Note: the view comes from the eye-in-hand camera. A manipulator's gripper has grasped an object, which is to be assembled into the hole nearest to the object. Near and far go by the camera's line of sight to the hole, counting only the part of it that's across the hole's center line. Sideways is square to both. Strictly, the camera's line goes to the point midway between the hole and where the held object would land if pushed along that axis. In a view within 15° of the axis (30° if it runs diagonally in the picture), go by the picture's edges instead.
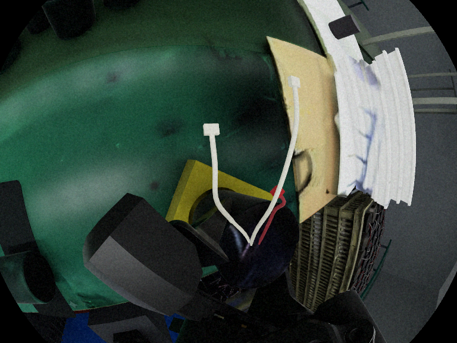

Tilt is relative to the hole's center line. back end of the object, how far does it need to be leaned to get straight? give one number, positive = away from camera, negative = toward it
+9.1°
